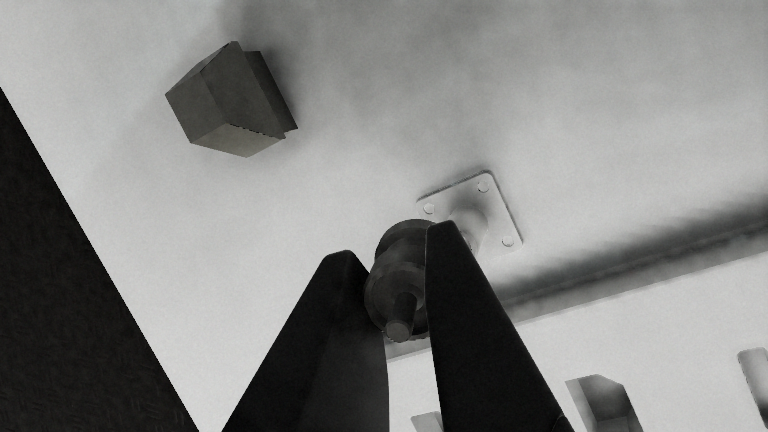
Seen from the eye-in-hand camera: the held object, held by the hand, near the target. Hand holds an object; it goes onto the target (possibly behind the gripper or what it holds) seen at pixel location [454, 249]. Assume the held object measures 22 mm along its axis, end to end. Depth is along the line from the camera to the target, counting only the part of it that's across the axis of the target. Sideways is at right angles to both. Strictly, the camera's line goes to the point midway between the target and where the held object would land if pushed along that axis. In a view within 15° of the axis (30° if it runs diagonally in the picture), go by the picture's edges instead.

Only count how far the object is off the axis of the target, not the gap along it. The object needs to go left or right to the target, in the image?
Right
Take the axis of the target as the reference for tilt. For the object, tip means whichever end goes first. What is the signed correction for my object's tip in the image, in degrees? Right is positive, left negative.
9°
